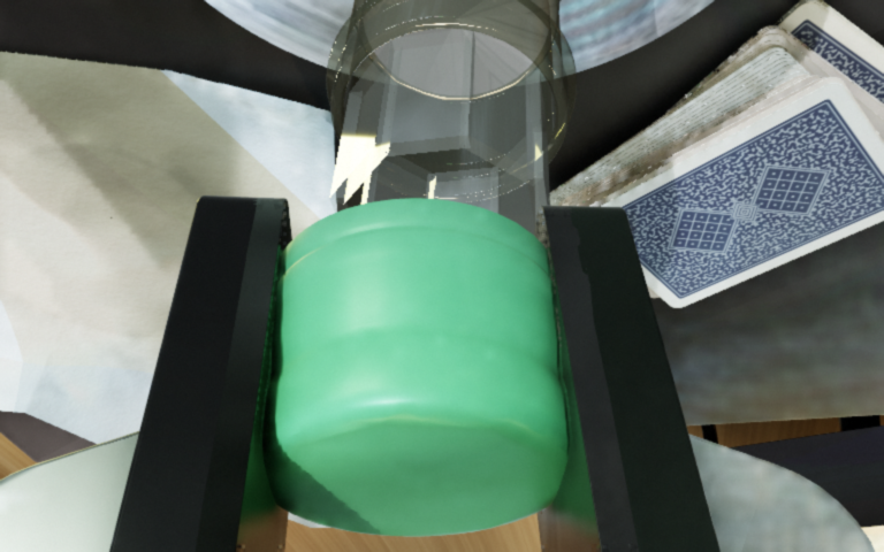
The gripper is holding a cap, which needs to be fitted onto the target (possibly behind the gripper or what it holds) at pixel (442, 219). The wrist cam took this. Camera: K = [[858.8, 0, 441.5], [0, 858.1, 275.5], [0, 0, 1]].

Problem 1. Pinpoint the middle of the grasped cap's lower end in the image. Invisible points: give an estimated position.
(416,288)
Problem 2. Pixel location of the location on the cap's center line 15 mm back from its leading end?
(416,443)
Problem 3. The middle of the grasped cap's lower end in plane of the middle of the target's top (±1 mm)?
no
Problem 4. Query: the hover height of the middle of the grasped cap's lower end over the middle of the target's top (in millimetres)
5.4 mm
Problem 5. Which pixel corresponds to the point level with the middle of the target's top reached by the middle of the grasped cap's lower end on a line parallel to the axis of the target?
(420,243)
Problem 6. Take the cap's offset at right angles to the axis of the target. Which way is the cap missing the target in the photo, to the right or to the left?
It's missing it to the left.
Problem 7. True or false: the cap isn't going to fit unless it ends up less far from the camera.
True
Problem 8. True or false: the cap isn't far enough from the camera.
False
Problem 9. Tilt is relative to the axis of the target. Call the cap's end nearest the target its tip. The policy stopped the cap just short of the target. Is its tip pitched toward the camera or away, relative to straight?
Its tip is pitched toward the camera.
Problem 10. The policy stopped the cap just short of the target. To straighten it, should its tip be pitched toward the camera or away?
Its tip should be pitched away from the camera.
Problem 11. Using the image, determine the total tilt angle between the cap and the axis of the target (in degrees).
5°
